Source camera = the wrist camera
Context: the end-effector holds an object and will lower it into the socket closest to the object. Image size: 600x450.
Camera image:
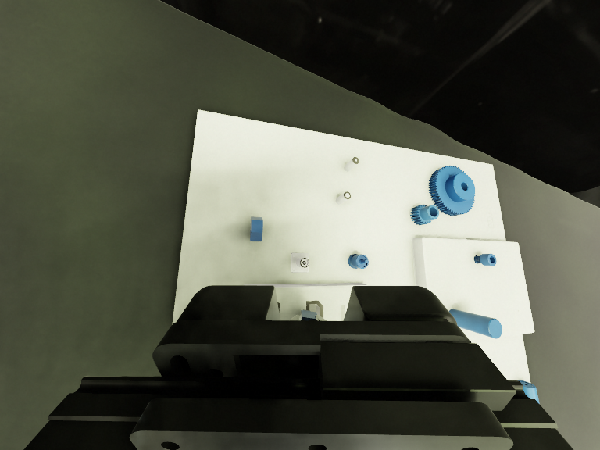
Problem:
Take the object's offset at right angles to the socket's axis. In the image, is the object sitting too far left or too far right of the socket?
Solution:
Left
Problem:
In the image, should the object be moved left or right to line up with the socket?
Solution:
Right
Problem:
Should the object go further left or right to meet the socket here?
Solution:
right
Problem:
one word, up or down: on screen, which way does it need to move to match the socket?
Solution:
up
